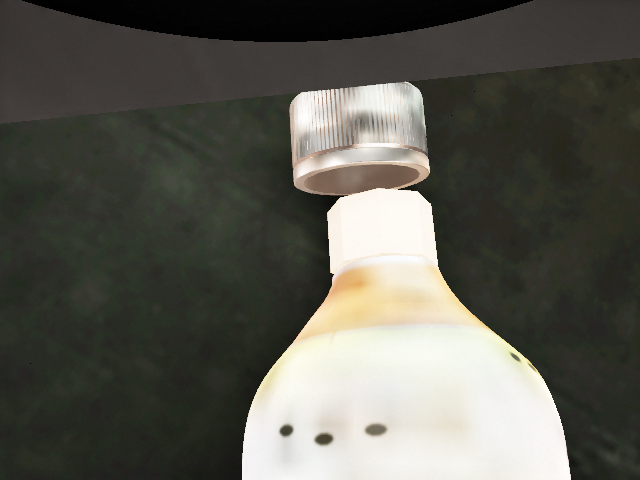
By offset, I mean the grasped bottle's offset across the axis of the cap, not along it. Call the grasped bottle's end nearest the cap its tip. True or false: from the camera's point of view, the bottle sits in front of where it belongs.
False

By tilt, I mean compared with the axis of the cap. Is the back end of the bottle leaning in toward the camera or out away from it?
toward

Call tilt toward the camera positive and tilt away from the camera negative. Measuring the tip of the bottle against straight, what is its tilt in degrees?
-10°

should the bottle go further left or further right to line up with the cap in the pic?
further left

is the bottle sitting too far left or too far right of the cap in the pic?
too far right
